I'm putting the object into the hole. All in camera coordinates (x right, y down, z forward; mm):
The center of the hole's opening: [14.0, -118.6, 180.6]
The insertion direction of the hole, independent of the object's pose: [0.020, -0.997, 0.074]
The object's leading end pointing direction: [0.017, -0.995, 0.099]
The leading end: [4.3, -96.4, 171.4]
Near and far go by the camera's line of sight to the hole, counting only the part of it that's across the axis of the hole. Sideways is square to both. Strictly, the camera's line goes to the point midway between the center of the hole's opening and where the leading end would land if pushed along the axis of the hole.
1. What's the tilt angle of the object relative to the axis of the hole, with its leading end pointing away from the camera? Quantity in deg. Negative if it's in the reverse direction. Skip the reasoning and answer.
+1.4
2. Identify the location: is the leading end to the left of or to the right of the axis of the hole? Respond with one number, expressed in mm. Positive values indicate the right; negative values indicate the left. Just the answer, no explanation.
-8.9
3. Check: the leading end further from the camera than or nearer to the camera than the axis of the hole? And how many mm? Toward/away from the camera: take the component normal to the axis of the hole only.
7.8 mm nearer
